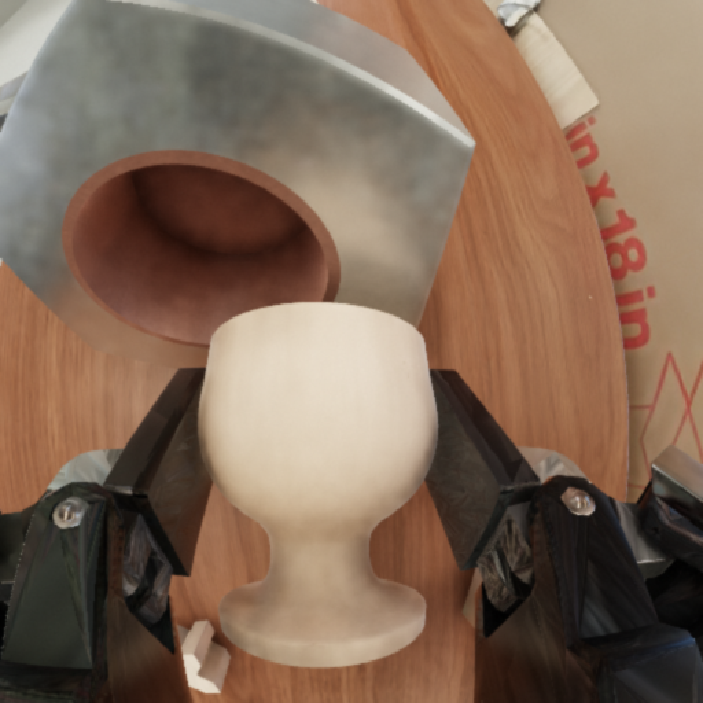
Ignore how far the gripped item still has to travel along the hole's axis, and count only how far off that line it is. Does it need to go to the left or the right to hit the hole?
left
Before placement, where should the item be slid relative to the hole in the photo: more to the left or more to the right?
It should be slid more to the left.
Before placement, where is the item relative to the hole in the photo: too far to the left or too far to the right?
It's too far to the right.
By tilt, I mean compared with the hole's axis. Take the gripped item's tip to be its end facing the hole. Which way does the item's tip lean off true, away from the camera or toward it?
Toward
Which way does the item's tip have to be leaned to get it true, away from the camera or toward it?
Away
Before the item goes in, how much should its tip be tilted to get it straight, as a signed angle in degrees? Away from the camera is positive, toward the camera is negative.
+6°
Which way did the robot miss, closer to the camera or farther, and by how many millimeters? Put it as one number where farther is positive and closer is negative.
+14.9 mm
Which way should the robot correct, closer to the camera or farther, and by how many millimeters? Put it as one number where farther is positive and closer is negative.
-14.9 mm
